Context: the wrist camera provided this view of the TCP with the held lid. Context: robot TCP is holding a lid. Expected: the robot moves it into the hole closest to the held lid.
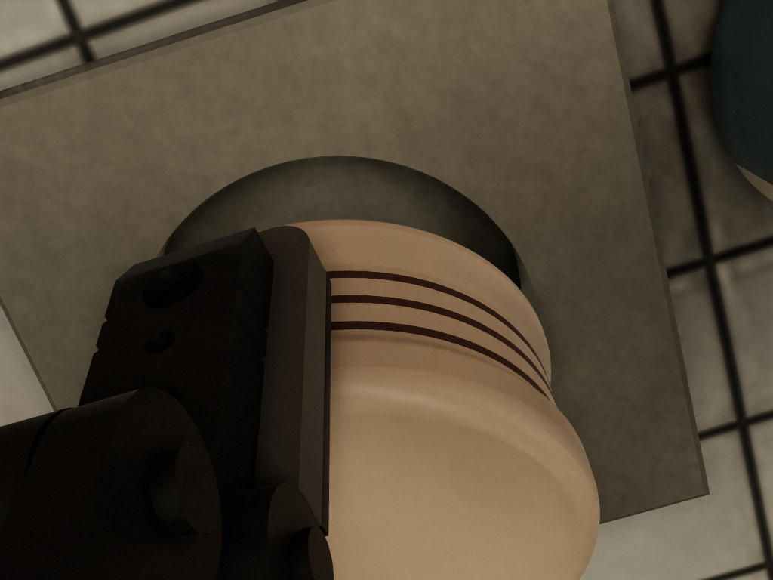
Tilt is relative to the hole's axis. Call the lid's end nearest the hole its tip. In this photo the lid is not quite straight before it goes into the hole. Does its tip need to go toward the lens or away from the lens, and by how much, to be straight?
Away from the lens, 18°
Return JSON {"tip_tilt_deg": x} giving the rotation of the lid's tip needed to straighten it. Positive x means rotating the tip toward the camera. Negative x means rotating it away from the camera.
{"tip_tilt_deg": -18}
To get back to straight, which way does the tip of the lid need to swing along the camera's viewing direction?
Away from the camera
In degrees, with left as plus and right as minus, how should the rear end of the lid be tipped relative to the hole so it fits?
+4°
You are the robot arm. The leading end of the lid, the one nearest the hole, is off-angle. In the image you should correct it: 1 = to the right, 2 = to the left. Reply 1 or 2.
1
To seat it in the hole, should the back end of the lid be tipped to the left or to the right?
left
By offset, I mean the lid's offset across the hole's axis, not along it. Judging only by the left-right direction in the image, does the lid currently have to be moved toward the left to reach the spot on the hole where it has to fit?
No
